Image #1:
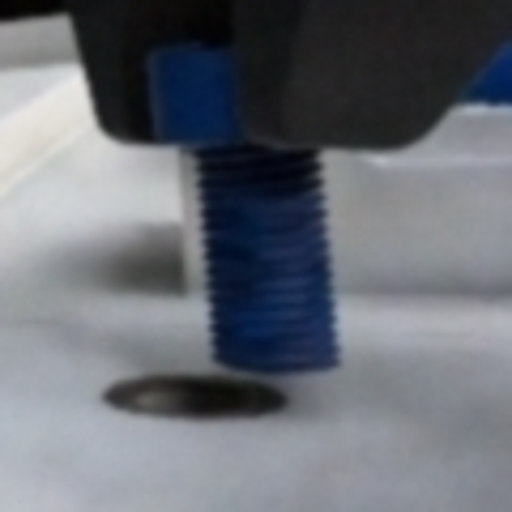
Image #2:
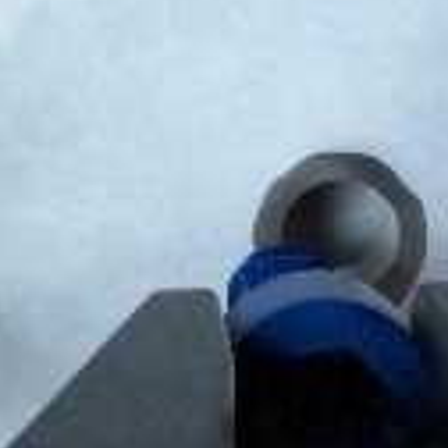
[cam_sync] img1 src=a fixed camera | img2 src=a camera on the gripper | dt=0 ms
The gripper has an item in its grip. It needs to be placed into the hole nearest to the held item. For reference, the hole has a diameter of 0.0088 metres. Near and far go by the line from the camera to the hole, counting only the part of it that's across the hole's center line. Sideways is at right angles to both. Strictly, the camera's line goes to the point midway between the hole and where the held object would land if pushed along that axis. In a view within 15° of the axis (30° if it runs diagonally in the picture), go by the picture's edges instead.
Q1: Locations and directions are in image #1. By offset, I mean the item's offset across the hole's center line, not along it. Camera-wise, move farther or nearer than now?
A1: Farther

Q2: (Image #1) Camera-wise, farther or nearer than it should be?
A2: Nearer

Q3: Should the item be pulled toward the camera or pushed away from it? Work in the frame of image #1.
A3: pushed

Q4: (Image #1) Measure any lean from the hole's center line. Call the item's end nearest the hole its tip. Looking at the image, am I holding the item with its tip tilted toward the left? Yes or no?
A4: No

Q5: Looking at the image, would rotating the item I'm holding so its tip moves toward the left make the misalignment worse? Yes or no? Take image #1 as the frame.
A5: No

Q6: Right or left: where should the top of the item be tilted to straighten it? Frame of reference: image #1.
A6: right

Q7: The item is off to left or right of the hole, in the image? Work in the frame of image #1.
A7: Right

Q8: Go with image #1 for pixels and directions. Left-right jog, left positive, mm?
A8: 5.5 mm

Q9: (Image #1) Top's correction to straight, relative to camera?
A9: 2° toward the camera.
